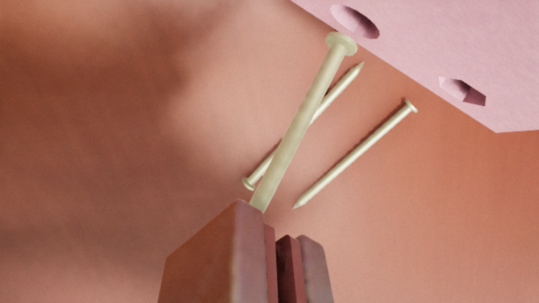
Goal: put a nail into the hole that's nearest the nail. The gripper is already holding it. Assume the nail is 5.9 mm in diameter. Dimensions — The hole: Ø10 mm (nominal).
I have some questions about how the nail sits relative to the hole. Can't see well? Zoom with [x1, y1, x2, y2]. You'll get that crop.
[230, 0, 470, 240]
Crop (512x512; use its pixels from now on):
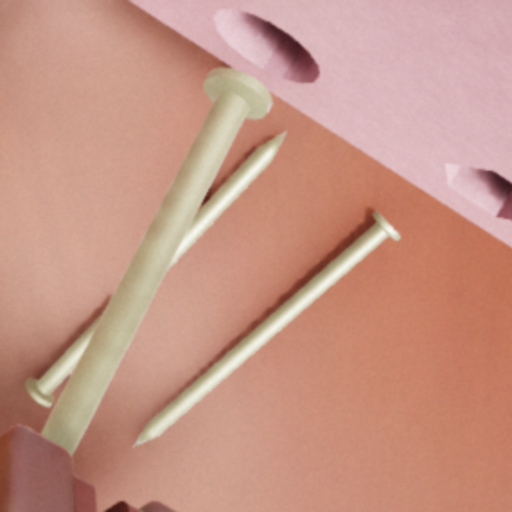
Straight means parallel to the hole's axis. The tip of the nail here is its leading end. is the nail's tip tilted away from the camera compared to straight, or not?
yes
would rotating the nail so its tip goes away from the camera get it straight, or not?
no
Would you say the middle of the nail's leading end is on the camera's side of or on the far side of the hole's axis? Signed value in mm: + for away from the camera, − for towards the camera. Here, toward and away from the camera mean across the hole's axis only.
1.9
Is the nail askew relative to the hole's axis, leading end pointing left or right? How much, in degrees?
4° left
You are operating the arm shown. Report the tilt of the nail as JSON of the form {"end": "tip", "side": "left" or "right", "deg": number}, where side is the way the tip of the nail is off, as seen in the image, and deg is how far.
{"end": "tip", "side": "left", "deg": 4}
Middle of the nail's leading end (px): (239, 89)
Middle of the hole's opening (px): (266, 47)
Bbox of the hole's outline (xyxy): [213, 8, 320, 83]
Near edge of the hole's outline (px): (278, 27)
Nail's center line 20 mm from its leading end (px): (134, 293)
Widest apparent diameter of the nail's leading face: 71 px
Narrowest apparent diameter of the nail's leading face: 33 px
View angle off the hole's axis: 70°
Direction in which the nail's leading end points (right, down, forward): [0.46, -0.87, 0.20]
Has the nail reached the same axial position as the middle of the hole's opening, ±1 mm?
No
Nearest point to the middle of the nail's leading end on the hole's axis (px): (243, 83)
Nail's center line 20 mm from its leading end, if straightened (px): (114, 289)
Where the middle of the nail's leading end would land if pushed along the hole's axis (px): (261, 54)
